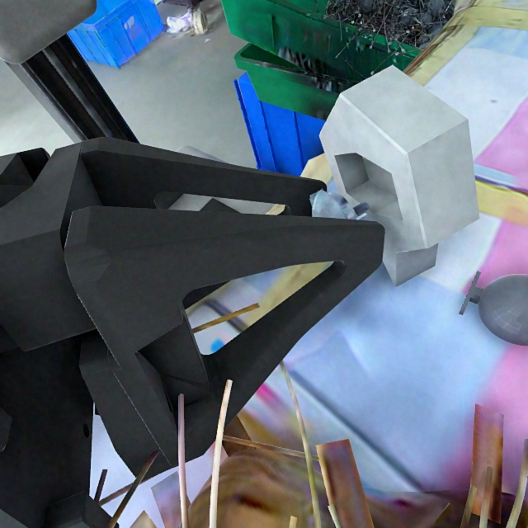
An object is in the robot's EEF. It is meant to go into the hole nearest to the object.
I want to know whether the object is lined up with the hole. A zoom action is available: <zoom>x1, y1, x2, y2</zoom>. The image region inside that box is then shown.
<zoom>290, 90, 470, 270</zoom>
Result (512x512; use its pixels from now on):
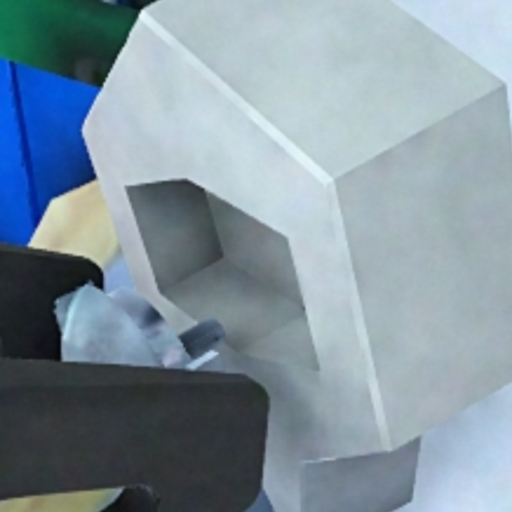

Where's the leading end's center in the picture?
[217, 329]

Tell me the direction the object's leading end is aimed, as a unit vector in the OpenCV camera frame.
[0.85, -0.52, 0.01]

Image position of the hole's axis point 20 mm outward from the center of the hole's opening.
[61, 354]

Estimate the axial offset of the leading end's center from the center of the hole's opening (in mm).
2.0 mm

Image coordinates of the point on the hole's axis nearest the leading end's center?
[198, 278]

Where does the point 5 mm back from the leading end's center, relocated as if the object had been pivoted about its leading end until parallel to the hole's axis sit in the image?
[180, 350]

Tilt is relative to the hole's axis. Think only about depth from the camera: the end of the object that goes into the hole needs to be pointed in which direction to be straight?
Away from the camera

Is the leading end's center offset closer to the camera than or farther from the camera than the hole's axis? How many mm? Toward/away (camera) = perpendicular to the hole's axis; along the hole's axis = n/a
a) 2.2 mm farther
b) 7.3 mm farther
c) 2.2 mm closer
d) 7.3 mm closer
a

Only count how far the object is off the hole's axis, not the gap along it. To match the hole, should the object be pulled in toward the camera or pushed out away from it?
Pulled in

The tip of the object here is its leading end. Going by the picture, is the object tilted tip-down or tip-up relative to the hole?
tip-up

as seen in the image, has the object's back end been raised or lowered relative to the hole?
it's been lowered.

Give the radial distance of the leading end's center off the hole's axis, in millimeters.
6.6 mm
